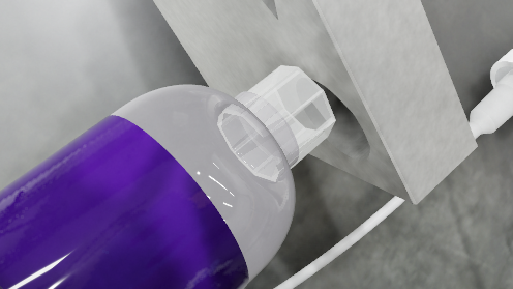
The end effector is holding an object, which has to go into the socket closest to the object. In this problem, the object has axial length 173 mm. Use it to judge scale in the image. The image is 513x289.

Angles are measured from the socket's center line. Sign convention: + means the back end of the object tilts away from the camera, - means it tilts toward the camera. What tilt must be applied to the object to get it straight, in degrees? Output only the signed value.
+11
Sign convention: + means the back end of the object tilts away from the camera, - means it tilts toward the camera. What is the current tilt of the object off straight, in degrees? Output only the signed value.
-11
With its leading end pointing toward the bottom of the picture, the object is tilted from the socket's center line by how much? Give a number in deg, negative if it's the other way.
0
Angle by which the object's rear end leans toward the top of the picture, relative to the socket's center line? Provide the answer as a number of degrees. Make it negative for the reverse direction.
0
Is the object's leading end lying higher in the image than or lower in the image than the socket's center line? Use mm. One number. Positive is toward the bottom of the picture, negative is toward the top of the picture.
-8
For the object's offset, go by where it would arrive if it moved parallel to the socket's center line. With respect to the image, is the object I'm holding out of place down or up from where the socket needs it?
up
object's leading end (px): [302, 101]
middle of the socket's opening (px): [332, 119]
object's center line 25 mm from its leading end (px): [228, 160]
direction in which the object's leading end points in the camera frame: [0.70, -0.58, 0.42]
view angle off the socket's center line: 70 degrees
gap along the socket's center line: 3 mm
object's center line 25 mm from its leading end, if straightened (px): [225, 165]
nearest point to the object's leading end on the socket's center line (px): [323, 127]
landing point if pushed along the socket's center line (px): [311, 93]
